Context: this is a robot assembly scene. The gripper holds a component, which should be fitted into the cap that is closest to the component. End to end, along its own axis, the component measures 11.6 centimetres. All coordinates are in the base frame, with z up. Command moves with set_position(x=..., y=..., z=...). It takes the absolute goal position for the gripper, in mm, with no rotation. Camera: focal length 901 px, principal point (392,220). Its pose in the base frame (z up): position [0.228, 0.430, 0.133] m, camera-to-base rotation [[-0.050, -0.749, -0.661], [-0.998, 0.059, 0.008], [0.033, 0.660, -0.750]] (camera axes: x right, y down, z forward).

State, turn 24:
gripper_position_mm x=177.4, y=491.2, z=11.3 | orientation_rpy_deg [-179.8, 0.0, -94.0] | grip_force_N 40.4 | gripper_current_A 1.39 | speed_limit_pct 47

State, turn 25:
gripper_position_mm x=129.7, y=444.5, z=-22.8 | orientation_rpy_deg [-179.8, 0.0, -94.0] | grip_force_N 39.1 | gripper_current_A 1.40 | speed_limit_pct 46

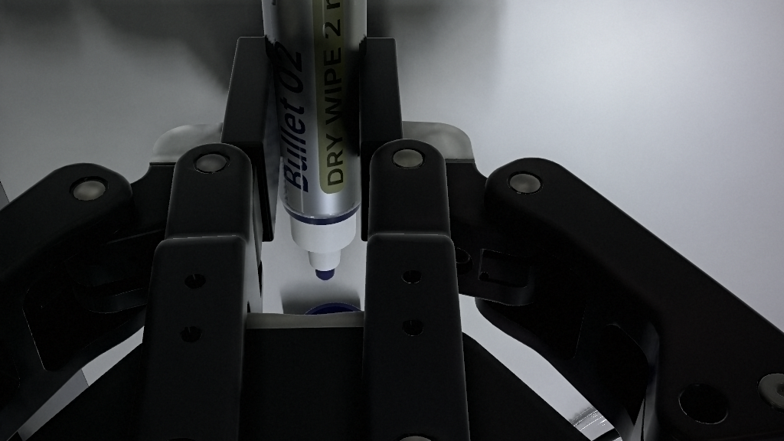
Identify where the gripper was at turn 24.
x=177.4, y=491.2, z=11.3

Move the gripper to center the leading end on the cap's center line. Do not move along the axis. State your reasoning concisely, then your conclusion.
Now at x=129.7, y=444.5, z=-22.8
Move by x=0.0, y=-0.1, z=-0.4
x: 129.7 + 0.0 = 129.7
y: 444.5 - 0.1 = 444.4
z: -22.8 - 0.4 = -23.2
=> set_position(x=129.7, y=444.4, z=-23.2)
